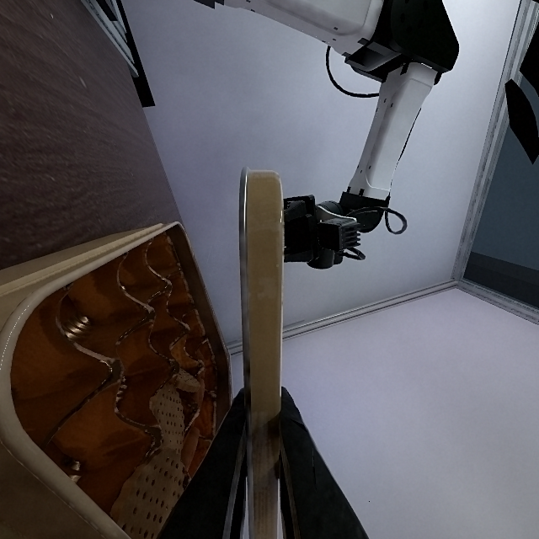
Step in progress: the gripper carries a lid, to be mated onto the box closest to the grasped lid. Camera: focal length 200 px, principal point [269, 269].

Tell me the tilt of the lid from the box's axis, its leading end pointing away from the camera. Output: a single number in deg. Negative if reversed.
1.5
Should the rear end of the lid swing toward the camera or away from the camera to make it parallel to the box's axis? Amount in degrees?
1.5° away
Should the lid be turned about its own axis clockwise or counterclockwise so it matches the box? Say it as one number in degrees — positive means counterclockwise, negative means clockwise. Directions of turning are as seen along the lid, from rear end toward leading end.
6.5
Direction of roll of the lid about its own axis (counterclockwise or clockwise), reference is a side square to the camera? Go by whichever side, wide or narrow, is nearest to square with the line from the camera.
Counterclockwise
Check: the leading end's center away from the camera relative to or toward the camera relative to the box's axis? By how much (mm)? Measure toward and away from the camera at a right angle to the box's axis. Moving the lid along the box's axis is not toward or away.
Can't tell exactly from this view: somewhere between 2.0 mm toward and 8.0 mm away. I'd look again from closer, or from another side.
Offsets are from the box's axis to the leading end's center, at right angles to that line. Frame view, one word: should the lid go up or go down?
down
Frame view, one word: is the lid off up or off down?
up
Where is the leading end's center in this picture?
[254, 319]
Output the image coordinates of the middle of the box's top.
[201, 359]
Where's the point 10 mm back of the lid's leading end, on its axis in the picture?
[266, 319]
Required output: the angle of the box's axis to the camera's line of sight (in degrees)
75.0
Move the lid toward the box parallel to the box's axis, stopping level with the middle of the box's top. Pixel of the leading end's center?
[199, 335]
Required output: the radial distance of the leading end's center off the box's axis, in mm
18.1
